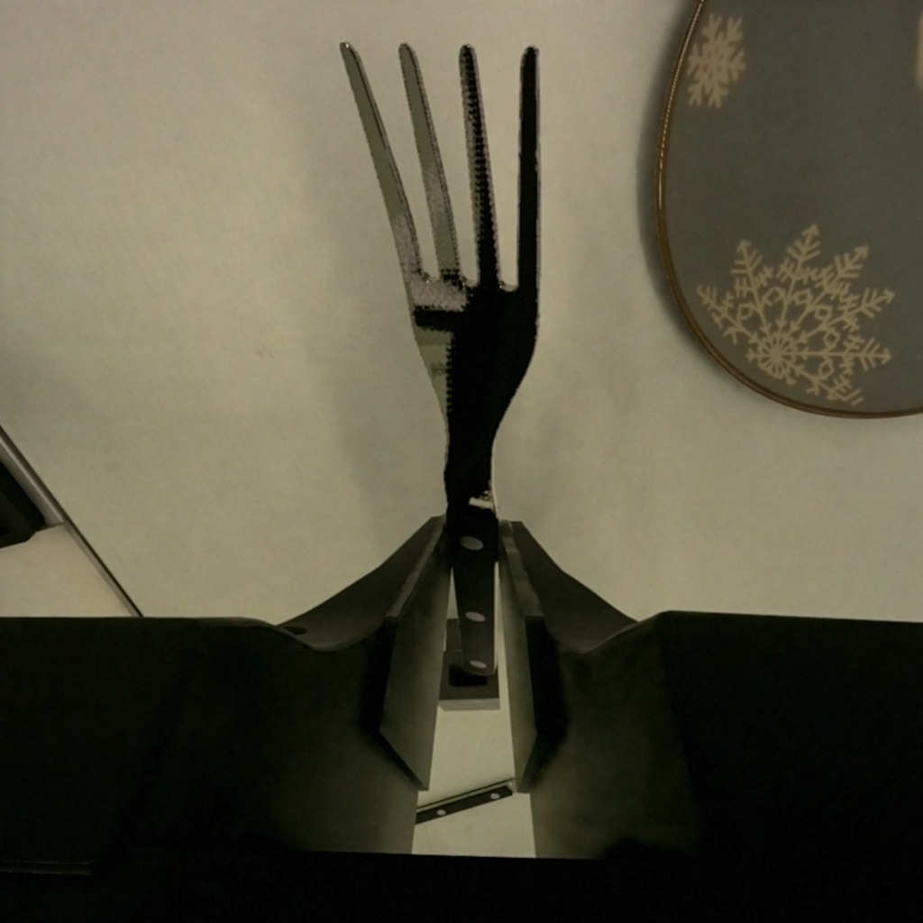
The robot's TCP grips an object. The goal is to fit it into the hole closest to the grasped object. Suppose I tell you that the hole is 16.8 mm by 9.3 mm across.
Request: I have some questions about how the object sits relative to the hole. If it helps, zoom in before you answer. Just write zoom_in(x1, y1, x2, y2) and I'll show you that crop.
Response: zoom_in(430, 620, 540, 730)
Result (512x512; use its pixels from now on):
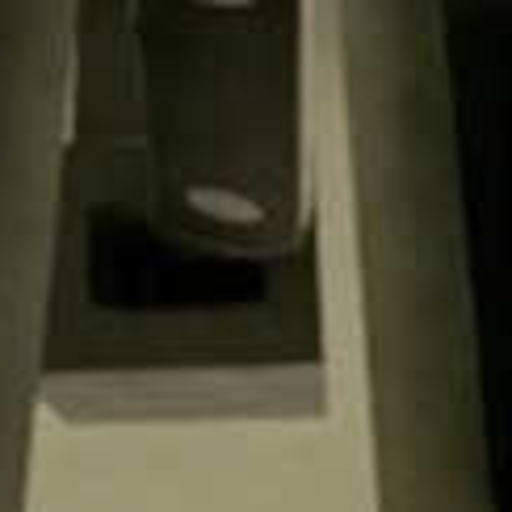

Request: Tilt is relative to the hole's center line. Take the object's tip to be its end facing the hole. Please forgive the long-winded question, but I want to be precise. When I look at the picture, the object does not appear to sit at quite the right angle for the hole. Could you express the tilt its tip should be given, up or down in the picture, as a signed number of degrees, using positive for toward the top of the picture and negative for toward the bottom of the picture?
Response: +10°

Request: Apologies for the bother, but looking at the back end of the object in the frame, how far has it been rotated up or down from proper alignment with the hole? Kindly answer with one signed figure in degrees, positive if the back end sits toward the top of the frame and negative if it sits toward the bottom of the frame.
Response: +10°

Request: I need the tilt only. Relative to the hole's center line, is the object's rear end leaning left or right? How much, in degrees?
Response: 1° right

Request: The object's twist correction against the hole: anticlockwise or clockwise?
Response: The twist correction is anticlockwise.

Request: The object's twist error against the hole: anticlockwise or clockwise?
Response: The twist error is clockwise.

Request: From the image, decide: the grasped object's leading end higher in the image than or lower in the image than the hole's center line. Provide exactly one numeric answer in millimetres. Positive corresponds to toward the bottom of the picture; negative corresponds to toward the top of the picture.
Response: -0.5
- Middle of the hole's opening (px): [175, 252]
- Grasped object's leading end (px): [234, 220]
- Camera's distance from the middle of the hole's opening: 25.6 cm
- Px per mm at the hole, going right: 10.6

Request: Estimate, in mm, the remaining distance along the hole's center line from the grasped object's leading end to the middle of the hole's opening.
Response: Hard to tell from nearly end-on: about 3 to 30 mm. A side view would settle it.
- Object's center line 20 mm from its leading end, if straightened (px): [225, 182]
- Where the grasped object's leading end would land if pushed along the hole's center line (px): [240, 247]
